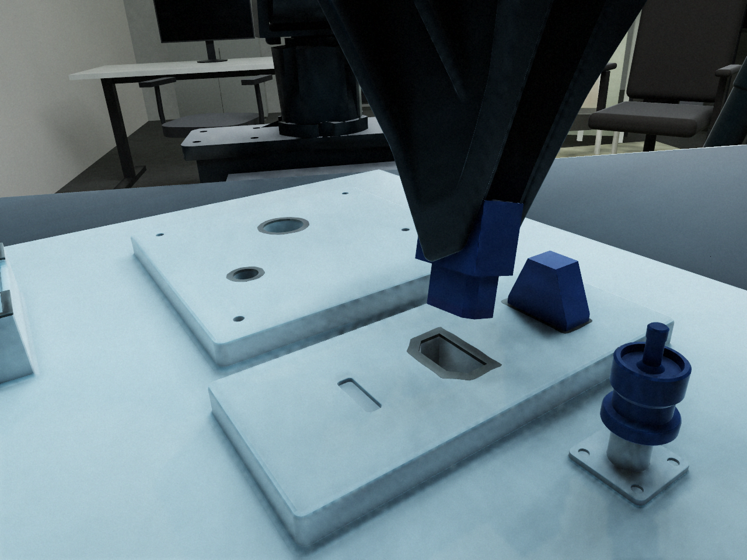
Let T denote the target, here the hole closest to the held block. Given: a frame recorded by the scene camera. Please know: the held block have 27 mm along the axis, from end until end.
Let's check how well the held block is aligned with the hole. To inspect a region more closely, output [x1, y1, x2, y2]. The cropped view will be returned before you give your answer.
[350, 170, 570, 390]
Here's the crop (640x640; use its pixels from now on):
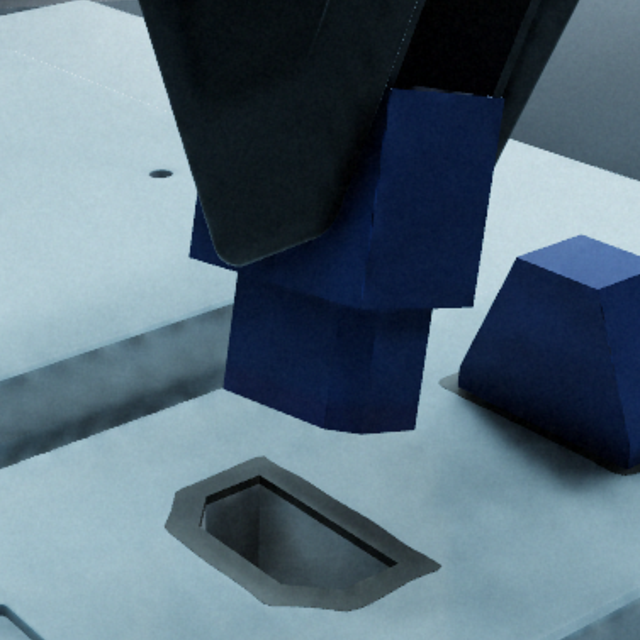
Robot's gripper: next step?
Swing the held block's upper end 6 degrees left and 16 degrees to the near side, pivoting on its leading end. Shift the held block 1.9 mm left and 3.1 mm to the far side. Then push it straight in.
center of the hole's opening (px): (283, 535)
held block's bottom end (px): (308, 406)
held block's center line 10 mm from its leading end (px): (324, 287)
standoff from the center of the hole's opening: 14.6 mm
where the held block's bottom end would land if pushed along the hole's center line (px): (304, 556)
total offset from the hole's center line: 3.6 mm
